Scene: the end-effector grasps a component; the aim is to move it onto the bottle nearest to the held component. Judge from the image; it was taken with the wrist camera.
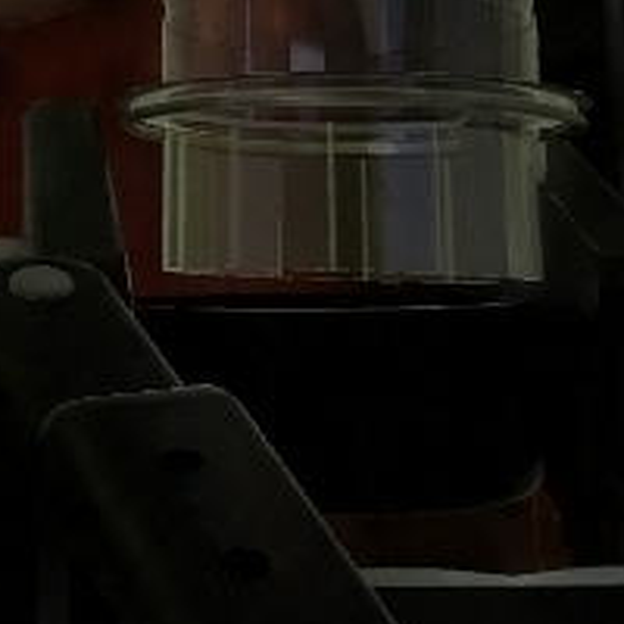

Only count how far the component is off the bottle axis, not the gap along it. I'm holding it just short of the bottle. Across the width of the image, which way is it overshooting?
To the left.
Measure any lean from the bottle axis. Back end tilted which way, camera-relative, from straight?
Away from the camera.
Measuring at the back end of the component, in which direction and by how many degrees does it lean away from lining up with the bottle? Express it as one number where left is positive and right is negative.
-2°
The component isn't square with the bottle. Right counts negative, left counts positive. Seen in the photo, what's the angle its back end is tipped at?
-2°
